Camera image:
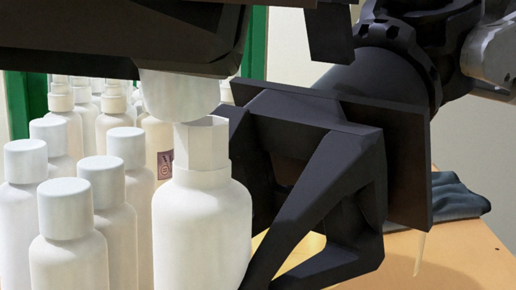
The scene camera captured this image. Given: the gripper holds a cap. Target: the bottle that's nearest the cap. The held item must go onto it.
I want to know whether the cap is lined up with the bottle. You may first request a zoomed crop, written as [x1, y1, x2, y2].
[90, 10, 250, 170]
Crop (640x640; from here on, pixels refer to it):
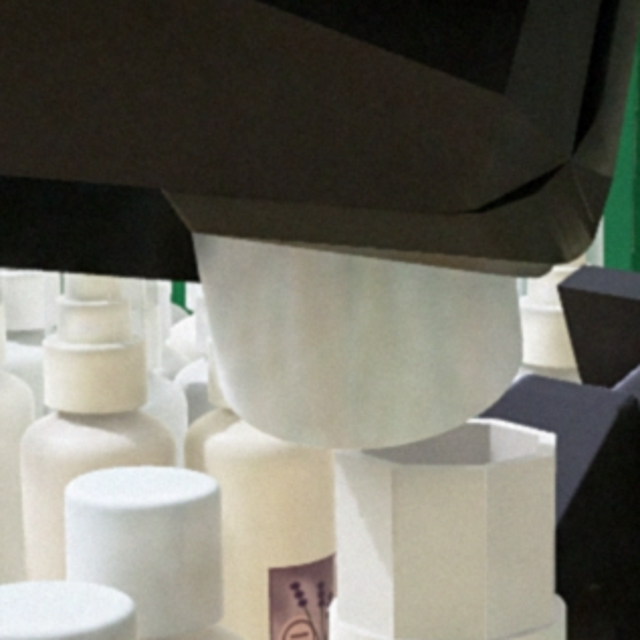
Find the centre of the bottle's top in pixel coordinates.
(448, 442)
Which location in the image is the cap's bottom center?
(372, 363)
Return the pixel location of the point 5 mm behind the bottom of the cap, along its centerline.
(365, 312)
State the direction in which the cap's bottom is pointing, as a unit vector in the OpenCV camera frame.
[0.04, 0.78, 0.62]
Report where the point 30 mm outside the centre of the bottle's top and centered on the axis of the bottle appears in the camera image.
(449, 92)
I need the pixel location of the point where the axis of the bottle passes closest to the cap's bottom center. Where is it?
(448, 349)
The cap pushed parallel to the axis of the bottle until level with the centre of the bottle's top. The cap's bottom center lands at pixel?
(373, 459)
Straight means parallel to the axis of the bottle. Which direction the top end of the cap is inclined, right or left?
It is inclined to the left.
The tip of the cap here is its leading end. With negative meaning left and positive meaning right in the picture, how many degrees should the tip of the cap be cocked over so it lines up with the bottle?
-6°
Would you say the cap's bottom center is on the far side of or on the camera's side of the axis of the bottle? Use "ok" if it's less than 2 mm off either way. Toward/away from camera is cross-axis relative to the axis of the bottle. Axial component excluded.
Camera's side
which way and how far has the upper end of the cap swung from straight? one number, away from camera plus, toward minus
-22°
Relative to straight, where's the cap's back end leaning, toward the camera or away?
It's leaning toward the camera.
